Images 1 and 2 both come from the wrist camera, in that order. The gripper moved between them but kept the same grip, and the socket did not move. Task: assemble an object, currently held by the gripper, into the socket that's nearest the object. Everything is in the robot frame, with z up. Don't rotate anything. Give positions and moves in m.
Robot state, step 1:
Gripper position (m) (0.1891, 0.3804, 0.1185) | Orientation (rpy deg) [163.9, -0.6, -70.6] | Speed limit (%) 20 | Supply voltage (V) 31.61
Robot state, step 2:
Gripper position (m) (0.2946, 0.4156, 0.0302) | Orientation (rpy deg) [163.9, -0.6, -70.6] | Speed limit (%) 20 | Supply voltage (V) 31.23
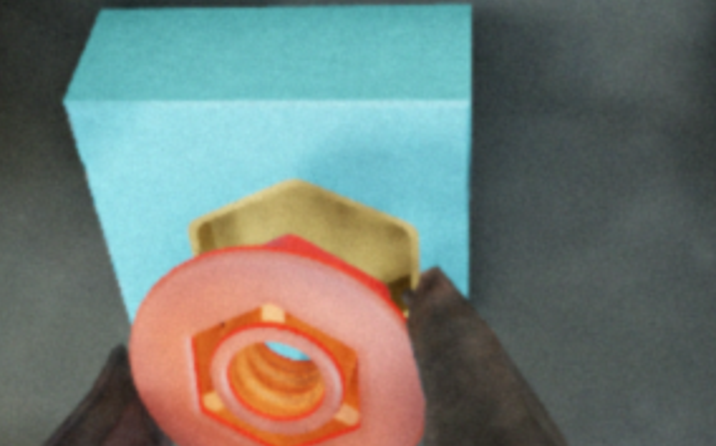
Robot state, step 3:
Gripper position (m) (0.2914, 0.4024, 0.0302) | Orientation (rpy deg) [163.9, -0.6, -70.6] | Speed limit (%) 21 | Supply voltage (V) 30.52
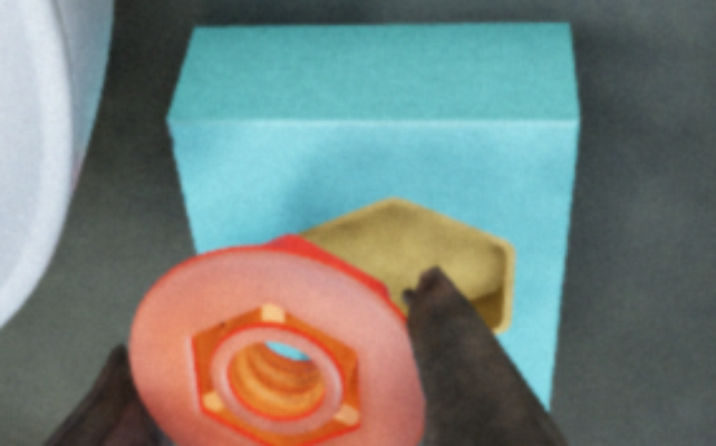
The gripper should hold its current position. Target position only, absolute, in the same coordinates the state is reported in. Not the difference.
(0.2914, 0.4024, 0.0302)

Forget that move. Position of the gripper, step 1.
(0.1891, 0.3804, 0.1185)

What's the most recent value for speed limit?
21%
